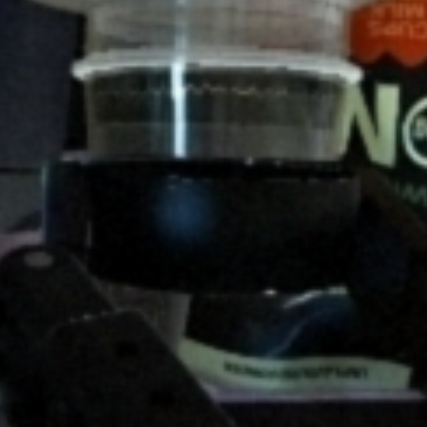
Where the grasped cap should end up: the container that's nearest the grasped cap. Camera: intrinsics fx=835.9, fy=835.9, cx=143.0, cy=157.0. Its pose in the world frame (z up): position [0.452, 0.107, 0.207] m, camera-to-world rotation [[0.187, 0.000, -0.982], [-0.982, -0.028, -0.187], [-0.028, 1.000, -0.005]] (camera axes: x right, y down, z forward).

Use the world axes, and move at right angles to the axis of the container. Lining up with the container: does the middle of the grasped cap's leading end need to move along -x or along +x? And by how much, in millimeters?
Unclear from this view: somewhere between 6 mm -x and 6 mm +x. I'd look again from closer, or from another side.
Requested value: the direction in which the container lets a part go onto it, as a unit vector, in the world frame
[0.00, 0.00, -1.00]
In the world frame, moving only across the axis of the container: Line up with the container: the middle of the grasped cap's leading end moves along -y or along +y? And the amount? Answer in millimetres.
+y, 1 mm
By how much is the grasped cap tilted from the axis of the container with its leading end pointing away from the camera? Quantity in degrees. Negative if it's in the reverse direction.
-3
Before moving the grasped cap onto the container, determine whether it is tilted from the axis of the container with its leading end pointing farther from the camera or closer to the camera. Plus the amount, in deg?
Closer, 3°
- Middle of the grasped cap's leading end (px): (215,169)
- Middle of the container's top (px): (212,157)
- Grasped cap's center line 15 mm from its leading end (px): (213,245)
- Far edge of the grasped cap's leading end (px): (215,161)
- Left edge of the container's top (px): (88,154)
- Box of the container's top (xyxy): [88, 154, 340, 161]
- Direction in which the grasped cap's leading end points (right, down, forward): [0.03, -1.00, -0.05]
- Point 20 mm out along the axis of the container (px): (209,260)
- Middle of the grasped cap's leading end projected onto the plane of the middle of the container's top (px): (216,158)
